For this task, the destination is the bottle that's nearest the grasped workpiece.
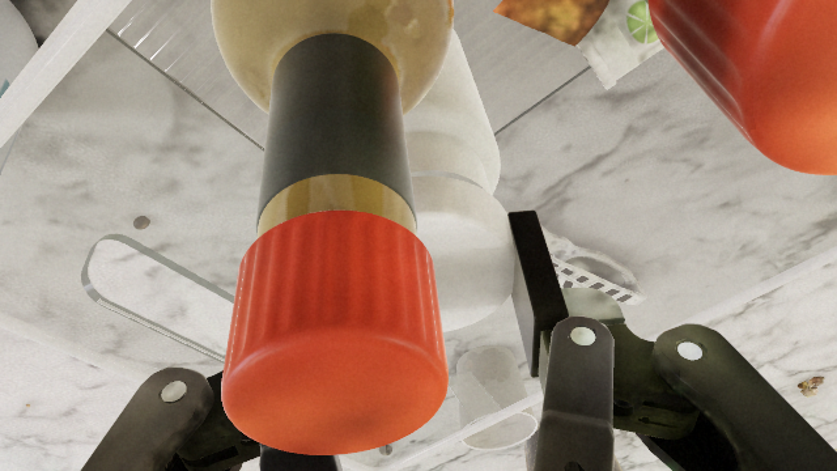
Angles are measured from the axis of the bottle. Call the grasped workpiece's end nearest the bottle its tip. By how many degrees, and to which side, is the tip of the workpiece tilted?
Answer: 4° to the right
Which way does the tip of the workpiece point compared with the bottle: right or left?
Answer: Right
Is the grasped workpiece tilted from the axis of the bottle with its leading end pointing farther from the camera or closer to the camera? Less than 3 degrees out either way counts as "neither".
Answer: neither
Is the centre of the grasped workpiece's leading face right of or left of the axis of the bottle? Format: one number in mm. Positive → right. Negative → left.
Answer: -0.9
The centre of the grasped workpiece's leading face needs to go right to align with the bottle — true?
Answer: yes
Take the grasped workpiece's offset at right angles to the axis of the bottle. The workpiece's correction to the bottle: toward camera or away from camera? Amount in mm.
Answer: Away from camera, 1.8 mm.
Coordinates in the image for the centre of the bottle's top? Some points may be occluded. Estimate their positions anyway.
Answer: (424, 229)
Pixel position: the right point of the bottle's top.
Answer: (498, 217)
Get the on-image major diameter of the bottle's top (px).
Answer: 149 px
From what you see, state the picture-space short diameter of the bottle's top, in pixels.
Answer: 106 px
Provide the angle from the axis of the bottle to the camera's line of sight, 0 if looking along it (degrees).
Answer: 44 degrees
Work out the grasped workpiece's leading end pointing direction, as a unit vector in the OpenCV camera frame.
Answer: [-0.05, -0.71, 0.70]
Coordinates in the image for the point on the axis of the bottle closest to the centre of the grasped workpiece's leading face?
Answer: (427, 246)
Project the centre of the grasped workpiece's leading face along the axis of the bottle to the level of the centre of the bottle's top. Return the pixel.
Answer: (420, 225)
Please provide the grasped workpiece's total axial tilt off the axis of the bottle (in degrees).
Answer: 4 degrees
